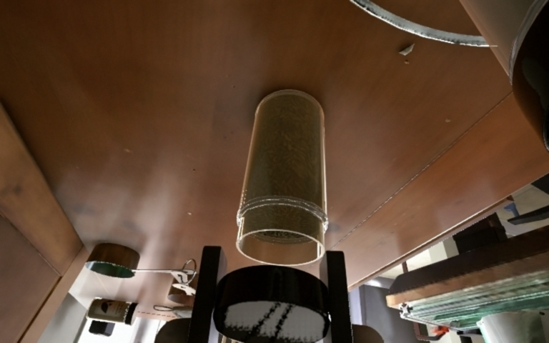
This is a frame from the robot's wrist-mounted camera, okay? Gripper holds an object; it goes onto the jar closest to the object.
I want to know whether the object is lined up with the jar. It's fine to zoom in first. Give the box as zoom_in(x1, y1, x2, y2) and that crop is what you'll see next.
zoom_in(200, 173, 370, 343)
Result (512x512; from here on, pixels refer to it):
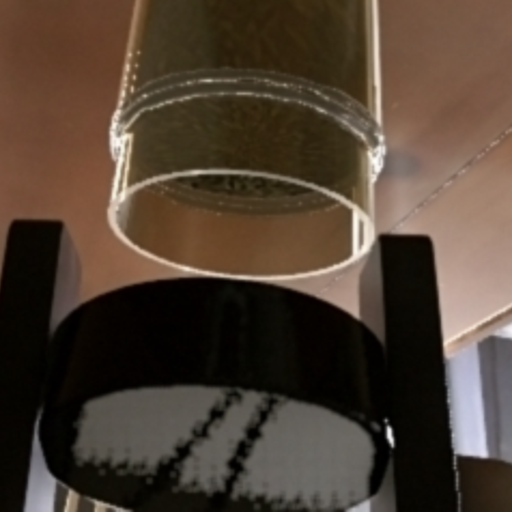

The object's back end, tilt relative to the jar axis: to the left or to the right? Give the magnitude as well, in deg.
Right, 1°

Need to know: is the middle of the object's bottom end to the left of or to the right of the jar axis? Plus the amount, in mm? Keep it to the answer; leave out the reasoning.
Left, 1.6 mm

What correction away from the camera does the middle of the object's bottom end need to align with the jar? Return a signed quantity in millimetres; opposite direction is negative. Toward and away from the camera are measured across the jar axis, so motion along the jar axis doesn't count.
1.8

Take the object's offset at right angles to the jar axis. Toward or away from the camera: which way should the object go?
Away from the camera

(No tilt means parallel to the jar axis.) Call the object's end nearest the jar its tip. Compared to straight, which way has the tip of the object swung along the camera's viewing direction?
Away from the camera

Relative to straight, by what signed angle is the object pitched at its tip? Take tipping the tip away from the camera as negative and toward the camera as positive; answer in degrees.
-11°
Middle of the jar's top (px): (240, 230)
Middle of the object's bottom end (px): (218, 366)
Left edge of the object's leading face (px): (51, 354)
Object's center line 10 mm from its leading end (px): (213, 444)
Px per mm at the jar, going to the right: 6.7
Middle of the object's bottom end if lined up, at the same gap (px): (229, 370)
